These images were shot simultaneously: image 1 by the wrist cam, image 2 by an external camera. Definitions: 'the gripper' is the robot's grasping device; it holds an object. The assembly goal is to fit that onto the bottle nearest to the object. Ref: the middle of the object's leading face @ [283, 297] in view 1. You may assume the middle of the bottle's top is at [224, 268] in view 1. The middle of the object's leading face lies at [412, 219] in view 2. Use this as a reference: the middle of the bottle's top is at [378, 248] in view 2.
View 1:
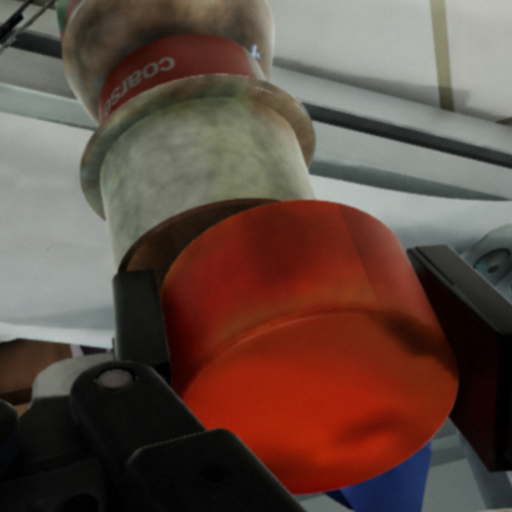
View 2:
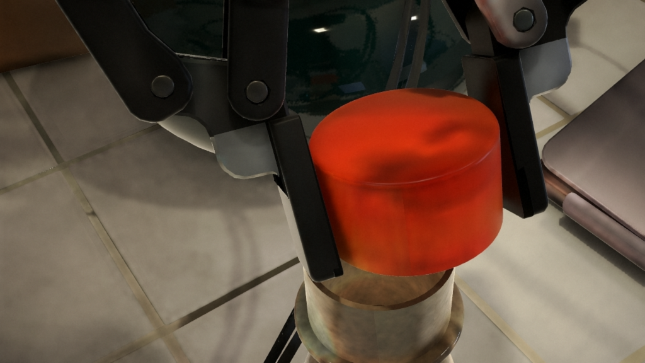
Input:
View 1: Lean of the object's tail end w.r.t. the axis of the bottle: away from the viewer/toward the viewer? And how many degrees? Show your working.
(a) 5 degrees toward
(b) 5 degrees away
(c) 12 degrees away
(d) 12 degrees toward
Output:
Leading end at [283, 297]
20 mm back along its center line: [311, 388]
If it were straight, that would be at [314, 403]
The difference has a component of 12.5 px toward the viewer
At about 2.88 px/mm, that's 12.5 / 2.88 = 4.3 mm
Its tail end leans asin(4.3 / 20) = 12° that way, so its leading end points away from the viewer
So: d
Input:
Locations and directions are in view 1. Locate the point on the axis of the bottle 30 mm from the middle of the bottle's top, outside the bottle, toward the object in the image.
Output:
[264, 426]
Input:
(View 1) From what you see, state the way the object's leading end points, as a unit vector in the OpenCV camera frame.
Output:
[-0.08, -0.62, 0.78]
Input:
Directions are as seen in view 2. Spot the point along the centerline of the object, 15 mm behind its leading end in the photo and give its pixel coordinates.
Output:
[406, 166]
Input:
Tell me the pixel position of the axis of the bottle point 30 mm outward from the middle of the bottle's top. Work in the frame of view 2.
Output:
[378, 158]
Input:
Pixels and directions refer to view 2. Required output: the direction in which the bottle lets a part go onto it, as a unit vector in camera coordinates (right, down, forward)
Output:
[0.05, 0.71, 0.70]
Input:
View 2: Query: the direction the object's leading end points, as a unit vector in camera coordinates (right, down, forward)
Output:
[0.15, 0.83, 0.54]
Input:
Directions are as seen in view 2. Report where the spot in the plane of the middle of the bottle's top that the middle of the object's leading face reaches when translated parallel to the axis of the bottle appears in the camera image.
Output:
[411, 239]
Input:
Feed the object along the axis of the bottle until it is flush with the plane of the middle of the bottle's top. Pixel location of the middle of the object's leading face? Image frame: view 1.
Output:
[272, 261]
